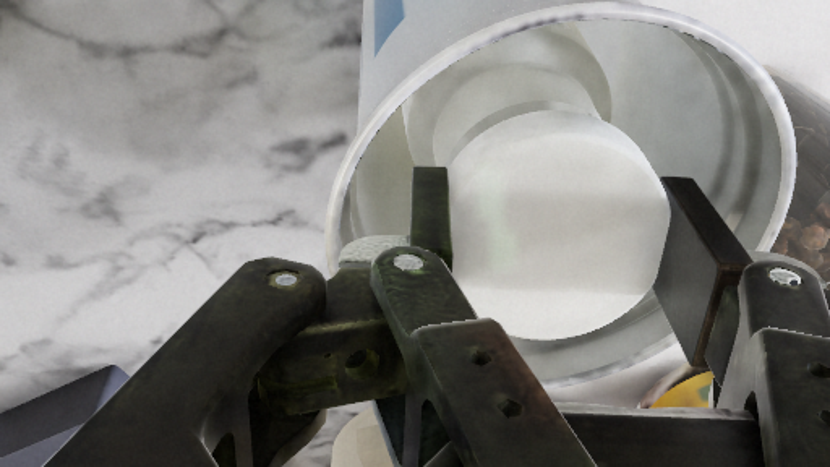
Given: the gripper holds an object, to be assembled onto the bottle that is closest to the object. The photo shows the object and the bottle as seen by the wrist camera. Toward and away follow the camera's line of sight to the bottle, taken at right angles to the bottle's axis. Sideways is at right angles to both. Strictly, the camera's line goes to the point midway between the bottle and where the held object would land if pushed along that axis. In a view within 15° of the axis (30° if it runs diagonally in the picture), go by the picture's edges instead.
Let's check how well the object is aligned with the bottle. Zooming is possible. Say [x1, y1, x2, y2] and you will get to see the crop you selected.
[350, 0, 700, 350]
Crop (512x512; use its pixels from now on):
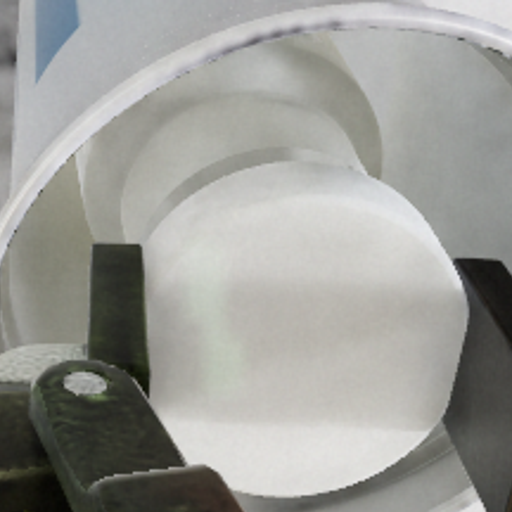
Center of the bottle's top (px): (261, 261)
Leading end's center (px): (284, 314)
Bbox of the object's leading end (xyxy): [122, 160, 447, 450]
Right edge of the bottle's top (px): (387, 213)
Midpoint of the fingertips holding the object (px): (283, 307)
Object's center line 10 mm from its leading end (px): (296, 347)
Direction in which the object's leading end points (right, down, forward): [-0.02, -0.47, 0.88]
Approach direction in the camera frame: [-0.10, -0.63, 0.77]
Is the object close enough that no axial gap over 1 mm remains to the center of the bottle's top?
No
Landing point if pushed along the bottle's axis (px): (258, 246)
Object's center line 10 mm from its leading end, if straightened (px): (301, 358)
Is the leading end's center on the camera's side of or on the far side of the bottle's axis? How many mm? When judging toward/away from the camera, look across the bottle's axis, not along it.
2.9 mm to the camera's side
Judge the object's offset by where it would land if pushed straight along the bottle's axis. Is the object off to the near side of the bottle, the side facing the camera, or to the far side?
near
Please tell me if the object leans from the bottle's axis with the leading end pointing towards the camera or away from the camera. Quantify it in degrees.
12° away
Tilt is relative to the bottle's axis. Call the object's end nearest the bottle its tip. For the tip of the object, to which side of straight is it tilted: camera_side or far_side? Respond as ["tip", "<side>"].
["tip", "far_side"]
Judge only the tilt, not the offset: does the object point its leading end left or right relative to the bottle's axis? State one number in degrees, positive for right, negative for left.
1
